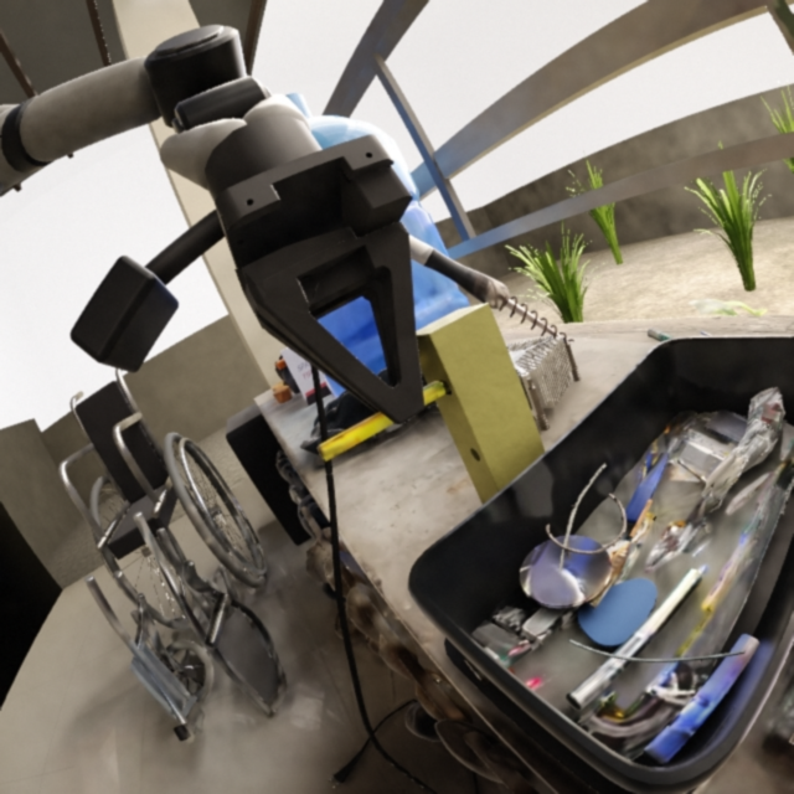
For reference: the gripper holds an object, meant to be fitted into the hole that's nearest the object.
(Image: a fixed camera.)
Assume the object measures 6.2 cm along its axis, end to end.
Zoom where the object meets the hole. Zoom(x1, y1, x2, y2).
zoom(380, 320, 510, 450)
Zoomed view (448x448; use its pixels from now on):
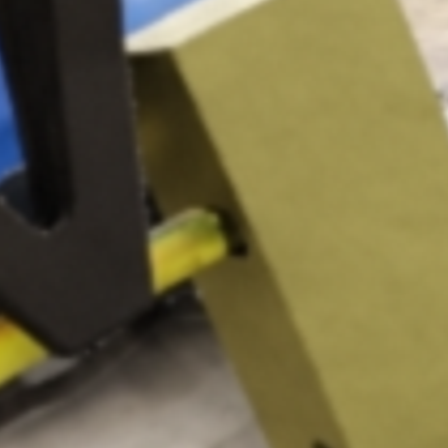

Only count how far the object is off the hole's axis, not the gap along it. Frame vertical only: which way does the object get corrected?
Toward the bottom

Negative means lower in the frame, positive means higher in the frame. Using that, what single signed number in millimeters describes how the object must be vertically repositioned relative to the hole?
-1.4 mm

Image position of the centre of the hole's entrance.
(227, 232)

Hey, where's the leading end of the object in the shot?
(213, 227)

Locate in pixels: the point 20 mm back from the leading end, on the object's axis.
(85, 300)

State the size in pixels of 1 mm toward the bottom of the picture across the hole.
7.5

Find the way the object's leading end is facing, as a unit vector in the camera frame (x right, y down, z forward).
[0.85, -0.47, 0.25]

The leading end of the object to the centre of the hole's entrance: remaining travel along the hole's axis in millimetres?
2.0 mm

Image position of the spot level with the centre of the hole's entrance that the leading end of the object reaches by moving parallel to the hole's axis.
(225, 220)
